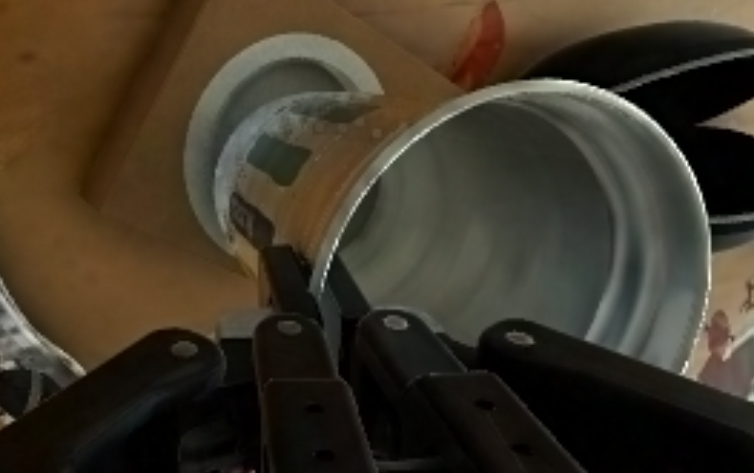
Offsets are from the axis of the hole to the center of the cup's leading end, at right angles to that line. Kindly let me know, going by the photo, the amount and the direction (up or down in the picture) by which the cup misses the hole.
Down, 9.6 mm
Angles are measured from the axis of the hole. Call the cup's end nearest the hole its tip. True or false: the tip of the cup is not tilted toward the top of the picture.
False
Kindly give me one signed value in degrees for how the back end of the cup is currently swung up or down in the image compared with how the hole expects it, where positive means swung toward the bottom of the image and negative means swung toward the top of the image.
+3°
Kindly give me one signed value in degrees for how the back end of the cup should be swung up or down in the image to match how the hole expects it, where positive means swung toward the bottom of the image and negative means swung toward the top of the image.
-3°
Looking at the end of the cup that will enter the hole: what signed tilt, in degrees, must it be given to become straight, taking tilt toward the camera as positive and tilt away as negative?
8°
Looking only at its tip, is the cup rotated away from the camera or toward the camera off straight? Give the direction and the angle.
Away from the camera, 8°
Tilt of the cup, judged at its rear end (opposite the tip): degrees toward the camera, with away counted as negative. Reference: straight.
8°
